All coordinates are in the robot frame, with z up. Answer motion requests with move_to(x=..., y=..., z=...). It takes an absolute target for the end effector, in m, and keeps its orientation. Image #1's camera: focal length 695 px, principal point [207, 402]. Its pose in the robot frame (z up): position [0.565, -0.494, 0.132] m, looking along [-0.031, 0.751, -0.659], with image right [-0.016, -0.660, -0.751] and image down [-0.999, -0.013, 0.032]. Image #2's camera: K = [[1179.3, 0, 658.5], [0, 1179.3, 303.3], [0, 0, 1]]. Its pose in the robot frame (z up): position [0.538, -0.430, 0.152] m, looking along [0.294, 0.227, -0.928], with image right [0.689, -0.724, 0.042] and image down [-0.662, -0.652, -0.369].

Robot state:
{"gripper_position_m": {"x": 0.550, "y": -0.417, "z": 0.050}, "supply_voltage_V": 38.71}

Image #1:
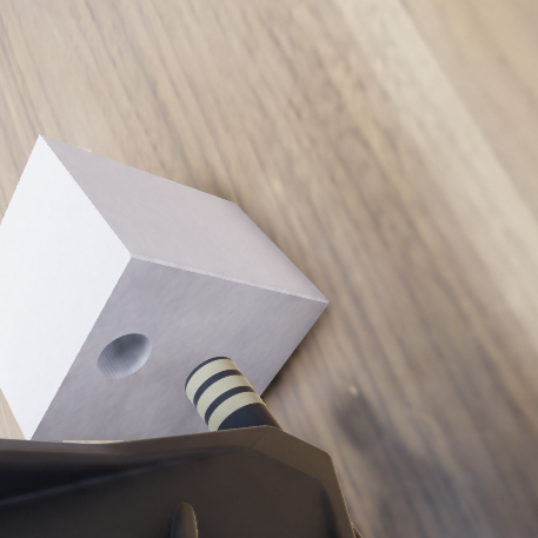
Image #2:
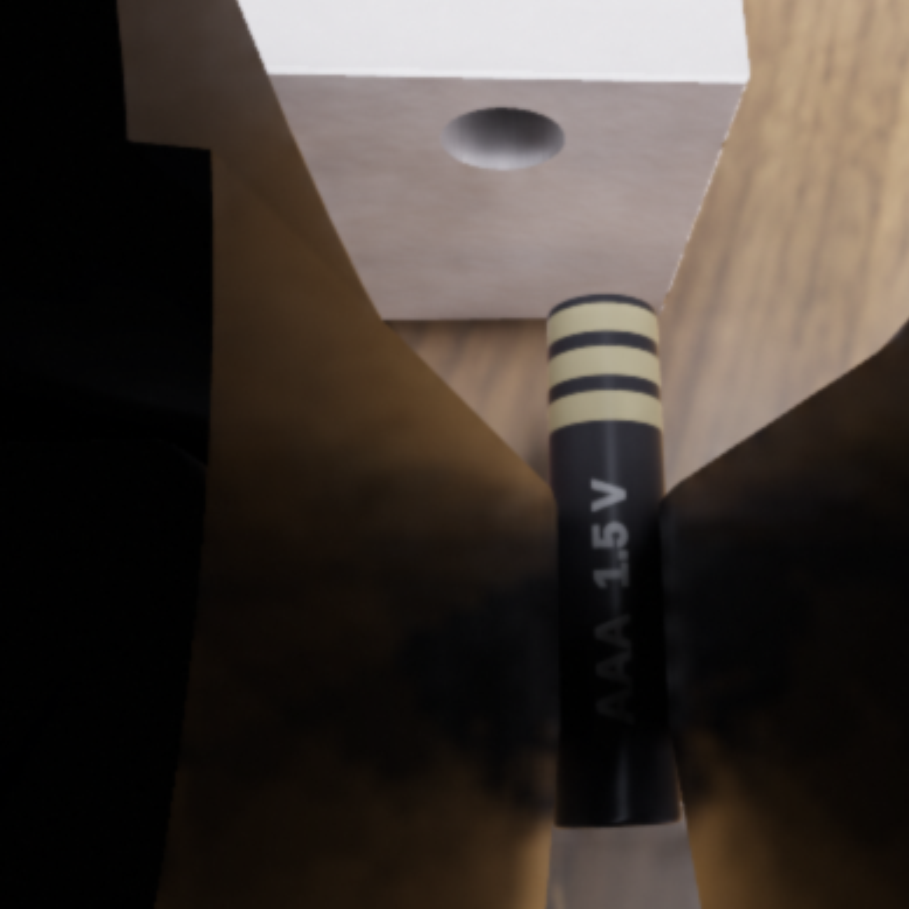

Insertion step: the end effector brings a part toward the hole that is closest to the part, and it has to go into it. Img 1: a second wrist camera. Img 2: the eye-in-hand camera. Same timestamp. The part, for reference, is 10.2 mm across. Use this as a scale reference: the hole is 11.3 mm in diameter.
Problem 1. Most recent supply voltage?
38.71 V
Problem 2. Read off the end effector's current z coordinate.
0.050
